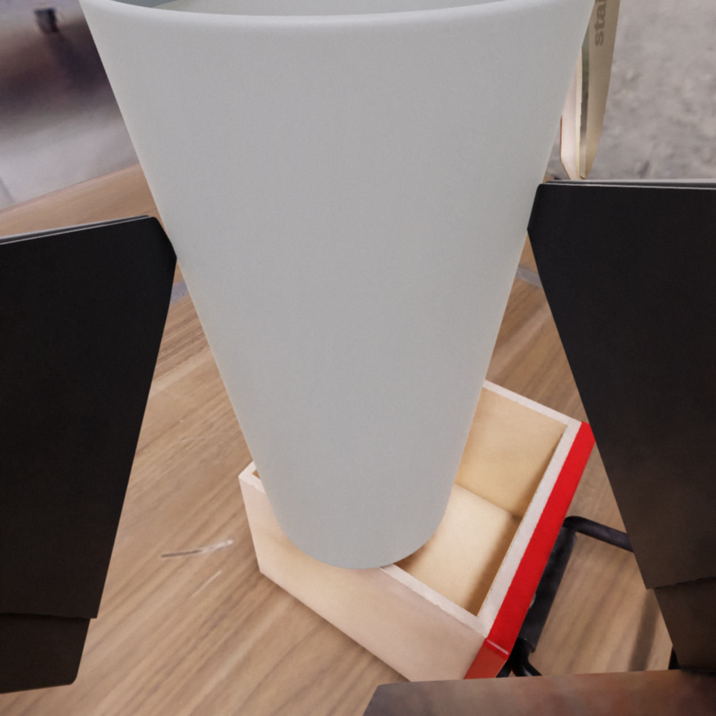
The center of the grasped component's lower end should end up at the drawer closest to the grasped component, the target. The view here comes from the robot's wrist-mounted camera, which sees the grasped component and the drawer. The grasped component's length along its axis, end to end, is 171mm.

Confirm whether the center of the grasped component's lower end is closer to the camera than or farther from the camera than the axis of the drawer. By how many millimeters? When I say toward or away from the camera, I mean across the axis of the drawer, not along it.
closer, 24.9 mm
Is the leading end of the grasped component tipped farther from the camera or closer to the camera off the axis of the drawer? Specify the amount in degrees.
farther, 1.3°
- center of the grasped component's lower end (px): (359, 483)
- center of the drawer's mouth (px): (418, 448)
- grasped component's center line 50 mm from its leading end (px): (356, 403)
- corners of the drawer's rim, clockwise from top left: (380, 340), (568, 425), (478, 619), (250, 473)
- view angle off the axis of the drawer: 37.5°
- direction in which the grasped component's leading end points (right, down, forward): [0.02, 0.72, 0.70]
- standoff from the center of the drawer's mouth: 3.9 mm
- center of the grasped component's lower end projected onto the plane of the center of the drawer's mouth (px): (359, 488)
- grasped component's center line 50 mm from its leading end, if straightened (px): (364, 401)
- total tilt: 3.3°
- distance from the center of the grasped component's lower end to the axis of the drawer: 33.7 mm
